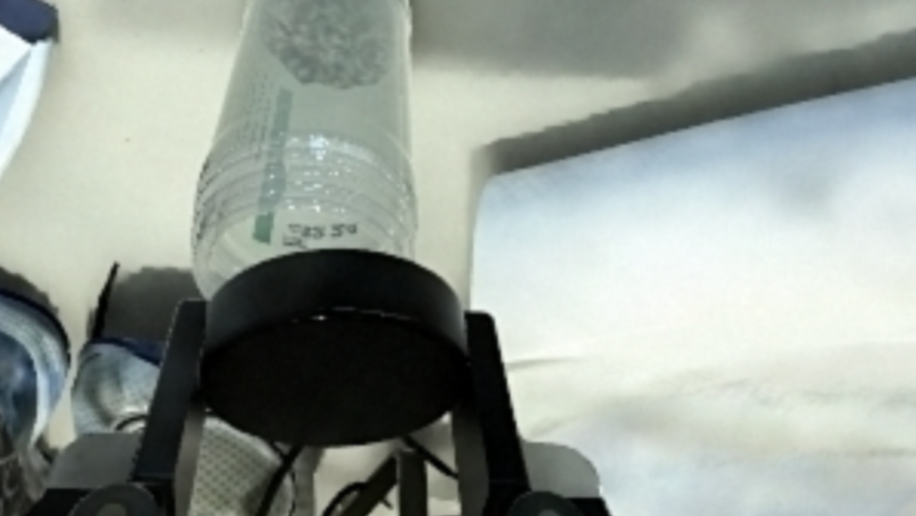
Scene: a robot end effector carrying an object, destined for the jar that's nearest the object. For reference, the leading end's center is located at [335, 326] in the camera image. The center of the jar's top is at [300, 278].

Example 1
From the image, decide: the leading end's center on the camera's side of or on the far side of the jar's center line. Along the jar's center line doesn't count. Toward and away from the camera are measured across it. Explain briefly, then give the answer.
Leading end at [335, 326], jar at [300, 278]
Gap along the axis ≈ 8.5 mm
Pushed straight on, it lands at [337, 290]
Its miss has a component of 9.7 px away from the camera
Scale that way ≈ 3.19 px/mm
Offset = 9.7 / 3.19 = 3.0 mm
Final answer: far side
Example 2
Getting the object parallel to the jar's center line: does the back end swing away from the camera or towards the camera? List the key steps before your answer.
Leading end at [335, 326]
10 mm back along its center line: [335, 374]
If it were straight, that would be at [332, 371]
The difference has a component of 2.2 px away from the camera
At about 3.11 px/mm, that's 2.2 / 3.11 = 0.7 mm
Its back end leans asin(0.7 / 10) = 4° that way, so its leading end points towards the camera
Final answer: towards
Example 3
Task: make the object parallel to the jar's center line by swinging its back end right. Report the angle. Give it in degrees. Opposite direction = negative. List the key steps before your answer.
Leading end at [335, 326]
10 mm back along its center line: [335, 374]
If it were straight, that would be at [332, 371]
The difference has a component of 3.2 px right
At about 5.44 px/mm, that's 3.2 / 5.44 = 0.6 mm
Its back end leans asin(0.6 / 10) = 3° that way, so its leading end points left
Final answer: -3
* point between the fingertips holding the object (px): [335, 328]
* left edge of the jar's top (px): [190, 270]
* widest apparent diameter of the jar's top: 217 px
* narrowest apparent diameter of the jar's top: 139 px
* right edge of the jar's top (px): [408, 285]
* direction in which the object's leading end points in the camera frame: [-0.05, -0.68, 0.73]
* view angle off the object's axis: 58°
